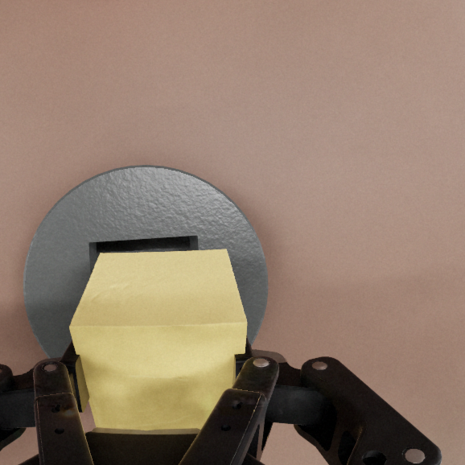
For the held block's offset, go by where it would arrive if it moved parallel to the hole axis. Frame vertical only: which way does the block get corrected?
Toward the top

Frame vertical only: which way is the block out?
Toward the bottom

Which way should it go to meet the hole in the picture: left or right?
Left

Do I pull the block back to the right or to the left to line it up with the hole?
left

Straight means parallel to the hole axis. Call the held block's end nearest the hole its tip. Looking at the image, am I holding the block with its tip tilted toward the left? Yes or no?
No

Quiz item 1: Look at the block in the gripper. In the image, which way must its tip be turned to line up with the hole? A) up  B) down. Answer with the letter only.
B
